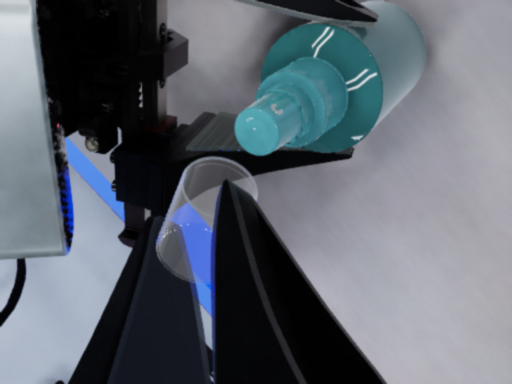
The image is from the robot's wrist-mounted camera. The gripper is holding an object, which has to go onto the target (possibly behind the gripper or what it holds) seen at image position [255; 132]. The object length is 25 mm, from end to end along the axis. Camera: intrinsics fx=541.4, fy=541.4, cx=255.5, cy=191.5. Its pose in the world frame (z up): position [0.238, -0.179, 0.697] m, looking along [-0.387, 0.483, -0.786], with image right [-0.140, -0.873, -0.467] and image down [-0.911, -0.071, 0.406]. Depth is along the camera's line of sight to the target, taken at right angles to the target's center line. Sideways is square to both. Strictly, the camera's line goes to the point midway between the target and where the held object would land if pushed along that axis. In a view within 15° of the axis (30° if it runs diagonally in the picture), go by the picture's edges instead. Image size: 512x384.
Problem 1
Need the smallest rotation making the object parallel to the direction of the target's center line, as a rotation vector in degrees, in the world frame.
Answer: [-16, 14, 0]
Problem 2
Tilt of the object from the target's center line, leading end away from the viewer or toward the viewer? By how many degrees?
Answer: 7° away
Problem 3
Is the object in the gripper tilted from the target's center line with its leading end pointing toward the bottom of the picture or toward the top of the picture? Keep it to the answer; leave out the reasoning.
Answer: Up
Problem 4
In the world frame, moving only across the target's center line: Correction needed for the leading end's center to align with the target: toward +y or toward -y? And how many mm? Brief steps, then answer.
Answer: Move toward the bottom of the picture ≈ -6.5 mm, along [-0.84, -0.54, 0.00]
Move away from the viewer ≈ -5.7 mm, along [-0.54, 0.84, 0.00]
y: -6.5 × -0.54 + -5.7 × 0.84 = -1.3 mm
So: 1.3 mm -y
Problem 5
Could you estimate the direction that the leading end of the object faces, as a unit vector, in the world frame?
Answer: [0.24, 0.28, -0.93]
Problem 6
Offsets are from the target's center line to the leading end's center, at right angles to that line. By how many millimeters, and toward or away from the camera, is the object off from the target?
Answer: 5.7 mm away from the camera.
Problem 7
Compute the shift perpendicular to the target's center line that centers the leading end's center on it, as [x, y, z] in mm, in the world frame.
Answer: [8.5, -1.4, 0.0]
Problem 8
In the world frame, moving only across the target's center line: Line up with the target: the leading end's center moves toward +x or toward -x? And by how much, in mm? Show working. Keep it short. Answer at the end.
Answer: Move toward the bottom of the picture ≈ -6.5 mm, along [-0.84, -0.54, 0.00]
Move away from the viewer ≈ -5.7 mm, along [-0.54, 0.84, 0.00]
x: -6.5 × -0.84 + -5.7 × -0.54 = 8.5 mm
So: 8.5 mm +x
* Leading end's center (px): (219, 188)
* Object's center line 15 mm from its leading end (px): (206, 226)
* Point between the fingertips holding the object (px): (202, 208)
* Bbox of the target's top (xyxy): [233, 108, 278, 156]
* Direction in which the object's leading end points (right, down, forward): [0.16, -0.62, 0.77]
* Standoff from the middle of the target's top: 20.6 mm
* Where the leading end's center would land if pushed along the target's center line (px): (255, 160)
